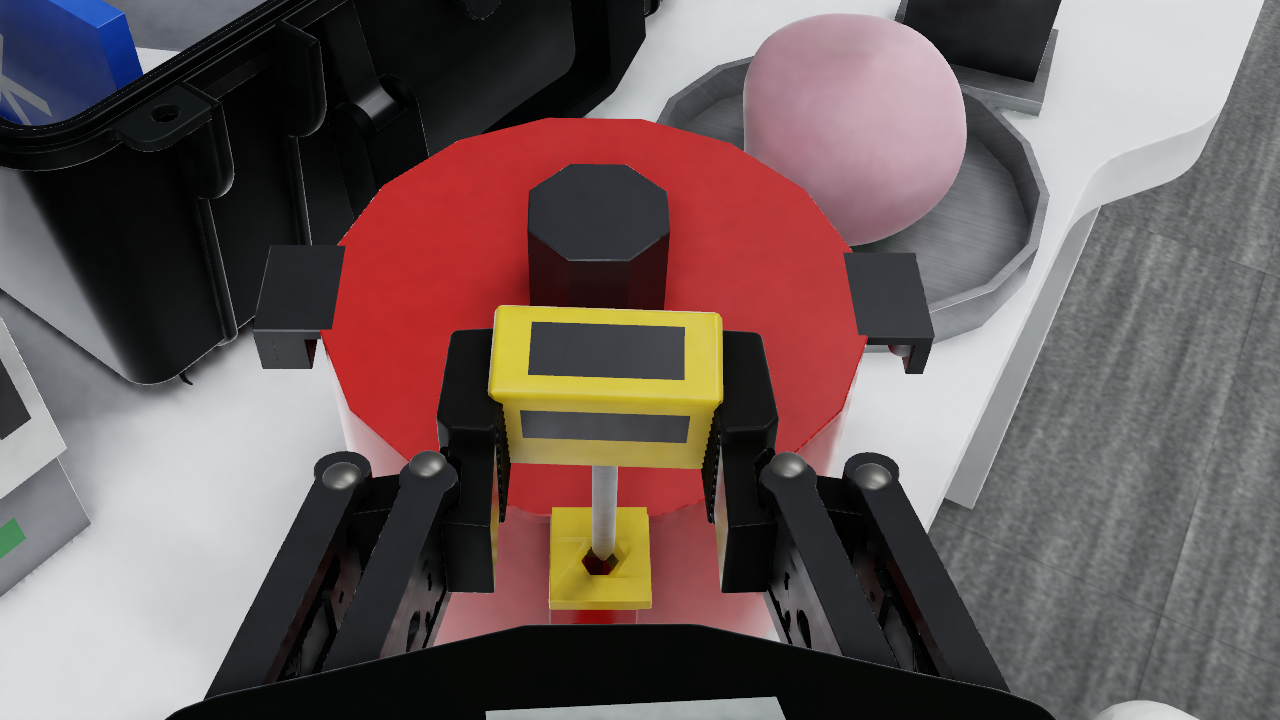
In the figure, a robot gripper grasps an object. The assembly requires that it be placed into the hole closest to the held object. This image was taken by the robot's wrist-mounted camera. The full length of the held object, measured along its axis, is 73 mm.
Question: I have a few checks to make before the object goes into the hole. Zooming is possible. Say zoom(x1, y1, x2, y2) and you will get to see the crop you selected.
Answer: zoom(510, 440, 710, 640)
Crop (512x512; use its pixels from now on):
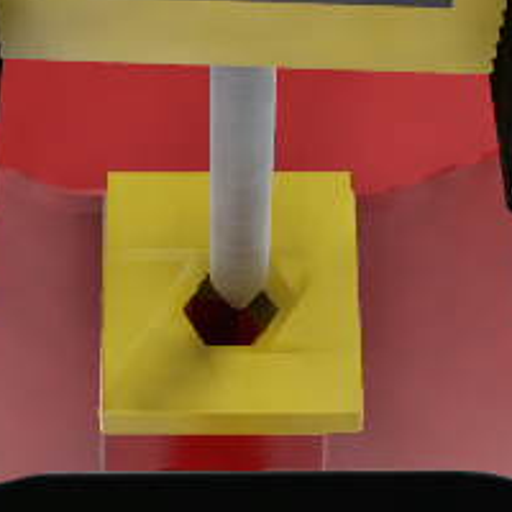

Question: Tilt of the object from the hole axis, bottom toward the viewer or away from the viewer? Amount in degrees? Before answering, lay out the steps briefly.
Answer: Bottom at (238, 299)
30 mm back along its center line: (242, 122)
If it were straight, that would be at (247, 45)
The difference has a component of 72.3 px toward the viewer
At about 13.17 px/mm, that's 72.3 / 13.17 = 5.5 mm
Its upper end leans asin(5.5 / 30) = 11° that way, so its bottom points away from the viewer
Final answer: away, 11 deg

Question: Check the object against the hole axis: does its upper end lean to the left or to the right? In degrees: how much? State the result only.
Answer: 0 deg

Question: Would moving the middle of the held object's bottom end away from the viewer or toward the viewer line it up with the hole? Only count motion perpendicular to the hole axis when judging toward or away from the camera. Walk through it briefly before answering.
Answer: Bottom at (238, 299), hole at (230, 300)
Gap along the axis ≈ 1.5 mm
Pushed straight in, it lands at (238, 311)
Its miss has a component of 10.7 px toward the viewer
Scale that way ≈ 12.32 px/mm
Offset = 10.7 / 12.32 = 0.9 mm
Final answer: away
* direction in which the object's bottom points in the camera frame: [-0.03, 0.50, 0.87]
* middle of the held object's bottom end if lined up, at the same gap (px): (230, 288)
